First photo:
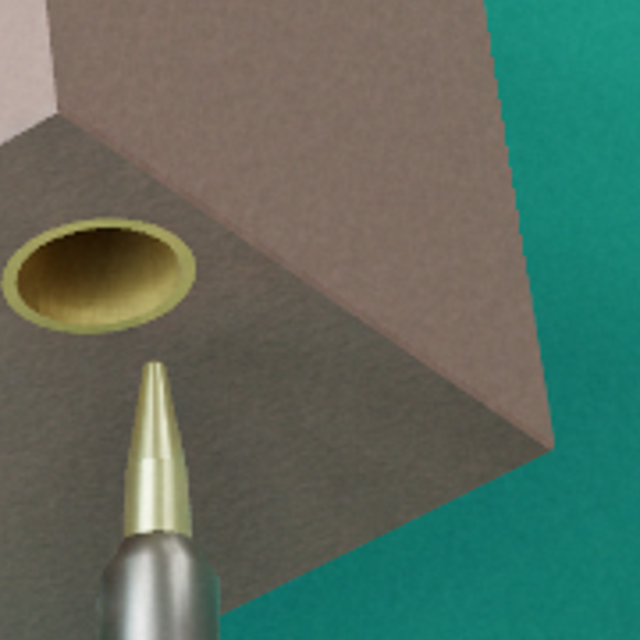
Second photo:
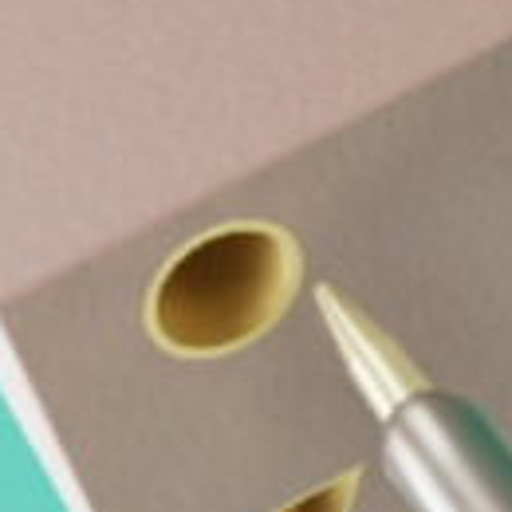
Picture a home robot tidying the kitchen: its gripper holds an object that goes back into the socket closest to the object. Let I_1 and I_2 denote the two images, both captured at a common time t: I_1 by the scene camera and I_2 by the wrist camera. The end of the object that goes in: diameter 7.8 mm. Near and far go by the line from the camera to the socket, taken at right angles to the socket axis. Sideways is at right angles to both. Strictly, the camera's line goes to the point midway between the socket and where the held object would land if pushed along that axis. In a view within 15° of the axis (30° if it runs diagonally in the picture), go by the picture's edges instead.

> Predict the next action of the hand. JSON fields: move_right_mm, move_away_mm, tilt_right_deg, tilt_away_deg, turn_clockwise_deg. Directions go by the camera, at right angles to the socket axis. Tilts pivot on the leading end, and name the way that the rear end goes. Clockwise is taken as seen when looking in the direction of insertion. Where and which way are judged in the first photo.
{"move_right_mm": -3.0, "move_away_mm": -5.4, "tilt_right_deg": 5, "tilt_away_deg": -6, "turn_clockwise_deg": 0}

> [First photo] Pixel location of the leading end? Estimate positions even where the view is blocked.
(154, 361)

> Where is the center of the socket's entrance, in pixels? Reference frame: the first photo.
(98, 276)

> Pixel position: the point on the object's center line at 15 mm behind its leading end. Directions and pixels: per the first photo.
(157, 564)

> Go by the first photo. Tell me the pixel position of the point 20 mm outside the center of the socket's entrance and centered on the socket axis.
(126, 531)

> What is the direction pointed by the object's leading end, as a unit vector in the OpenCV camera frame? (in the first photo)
[-0.01, -0.88, 0.47]

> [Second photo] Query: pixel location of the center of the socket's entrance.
(224, 290)

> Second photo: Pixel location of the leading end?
(319, 285)

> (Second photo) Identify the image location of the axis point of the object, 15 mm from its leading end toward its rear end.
(423, 427)

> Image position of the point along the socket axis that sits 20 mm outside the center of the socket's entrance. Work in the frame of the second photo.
(342, 466)

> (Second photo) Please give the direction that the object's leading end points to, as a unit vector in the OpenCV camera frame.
[-0.48, -0.69, 0.55]

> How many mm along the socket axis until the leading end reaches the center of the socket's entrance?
3.4 mm

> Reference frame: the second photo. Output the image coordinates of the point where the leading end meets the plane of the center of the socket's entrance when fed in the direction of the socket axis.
(299, 257)

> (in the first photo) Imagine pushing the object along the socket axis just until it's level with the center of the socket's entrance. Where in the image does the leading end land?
(149, 318)

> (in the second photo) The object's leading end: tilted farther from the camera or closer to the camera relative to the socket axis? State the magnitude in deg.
Closer, 8°
